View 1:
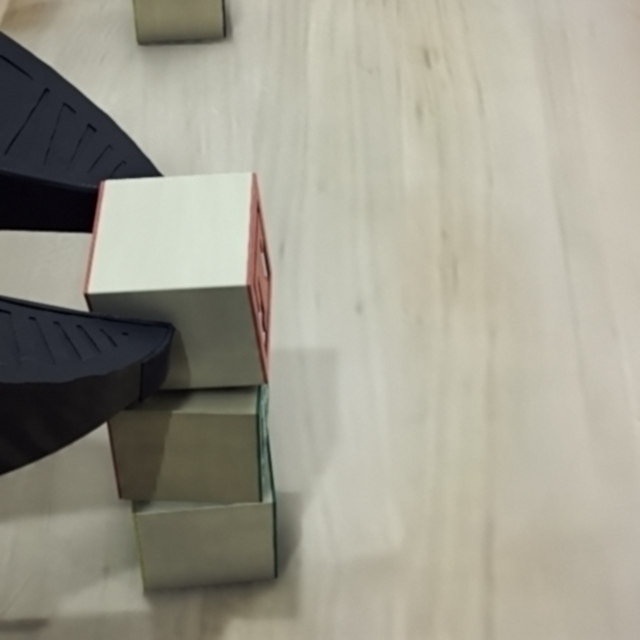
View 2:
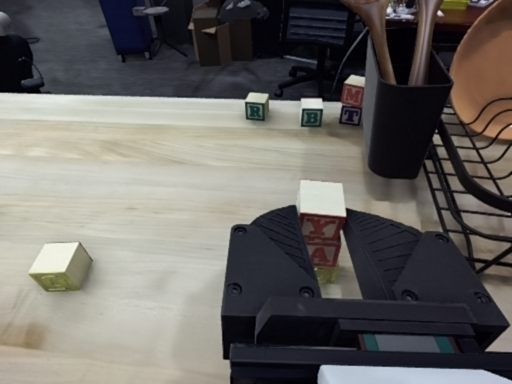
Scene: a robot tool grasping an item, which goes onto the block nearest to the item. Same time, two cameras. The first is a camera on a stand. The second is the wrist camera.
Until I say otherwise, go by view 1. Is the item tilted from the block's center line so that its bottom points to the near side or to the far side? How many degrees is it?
far side, 3°

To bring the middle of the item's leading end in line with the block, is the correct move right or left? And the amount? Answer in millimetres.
left, 2 mm

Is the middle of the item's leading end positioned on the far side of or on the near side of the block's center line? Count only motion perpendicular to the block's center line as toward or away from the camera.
far side

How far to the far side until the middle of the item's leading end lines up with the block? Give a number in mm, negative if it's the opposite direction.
-4

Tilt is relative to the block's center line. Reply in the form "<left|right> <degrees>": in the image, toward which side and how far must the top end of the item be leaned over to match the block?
right 6

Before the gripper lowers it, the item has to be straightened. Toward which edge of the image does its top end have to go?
Right
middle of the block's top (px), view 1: x=188, y=356
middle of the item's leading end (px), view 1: x=196, y=331
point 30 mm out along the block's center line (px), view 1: x=179, y=245
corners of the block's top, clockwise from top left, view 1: x=122, y=302, x=268, y=305, x=260, y=414, x=103, y=410
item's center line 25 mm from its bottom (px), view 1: x=176, y=245
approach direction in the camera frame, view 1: [-0.01, 0.70, 0.72]
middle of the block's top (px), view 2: x=319, y=226
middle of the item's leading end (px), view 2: x=314, y=222
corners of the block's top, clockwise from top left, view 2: x=300, y=210, x=338, y=212, x=342, y=244, x=299, y=241
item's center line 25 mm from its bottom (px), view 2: x=321, y=200
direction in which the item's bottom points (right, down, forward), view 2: [-0.02, 0.66, 0.75]
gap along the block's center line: 3 mm
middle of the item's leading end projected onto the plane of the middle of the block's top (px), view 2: x=314, y=224
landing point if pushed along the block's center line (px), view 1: x=197, y=341

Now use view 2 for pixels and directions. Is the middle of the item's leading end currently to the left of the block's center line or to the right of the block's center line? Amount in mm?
left, 4 mm

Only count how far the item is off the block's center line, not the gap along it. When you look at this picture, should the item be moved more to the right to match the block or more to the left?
right

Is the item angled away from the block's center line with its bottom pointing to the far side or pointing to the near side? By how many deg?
far side, 5°

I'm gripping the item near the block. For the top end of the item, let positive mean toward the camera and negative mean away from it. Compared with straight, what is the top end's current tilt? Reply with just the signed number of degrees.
5
